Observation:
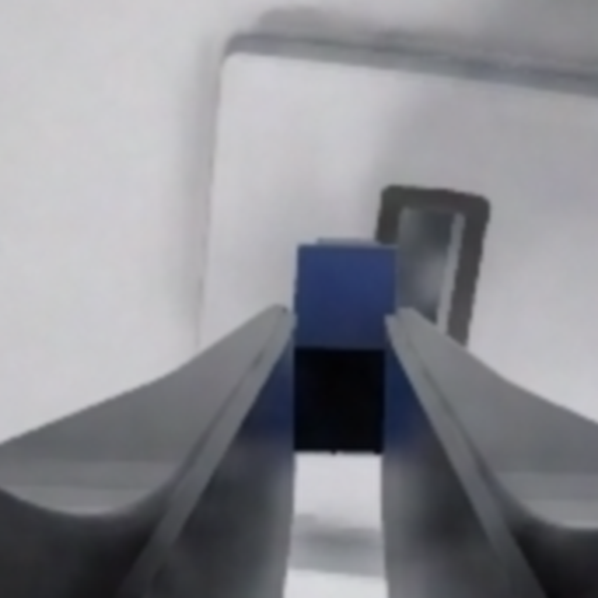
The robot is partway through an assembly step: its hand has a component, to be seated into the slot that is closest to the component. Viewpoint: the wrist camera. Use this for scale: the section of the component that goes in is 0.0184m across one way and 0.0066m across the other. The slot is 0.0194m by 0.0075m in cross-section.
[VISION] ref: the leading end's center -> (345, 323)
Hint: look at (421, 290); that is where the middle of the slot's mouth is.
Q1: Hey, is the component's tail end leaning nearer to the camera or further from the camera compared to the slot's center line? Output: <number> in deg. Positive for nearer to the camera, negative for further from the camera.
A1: +10
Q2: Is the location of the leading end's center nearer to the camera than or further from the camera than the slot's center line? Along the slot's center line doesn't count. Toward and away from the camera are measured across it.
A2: nearer
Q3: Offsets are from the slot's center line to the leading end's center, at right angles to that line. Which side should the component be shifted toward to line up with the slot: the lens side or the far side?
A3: the far side
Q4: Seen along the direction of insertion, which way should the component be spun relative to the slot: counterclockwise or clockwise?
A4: It should be spun clockwise.
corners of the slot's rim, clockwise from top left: (400, 206), (467, 215), (440, 370), (377, 363)
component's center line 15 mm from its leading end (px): (343, 364)
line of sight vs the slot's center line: 23°
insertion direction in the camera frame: [0.03, -0.48, 0.88]
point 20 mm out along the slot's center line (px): (431, 370)
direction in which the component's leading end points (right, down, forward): [0.04, -0.32, 0.95]
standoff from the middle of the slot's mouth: 10.3 mm
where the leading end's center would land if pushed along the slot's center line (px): (345, 285)
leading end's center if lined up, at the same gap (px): (426, 329)
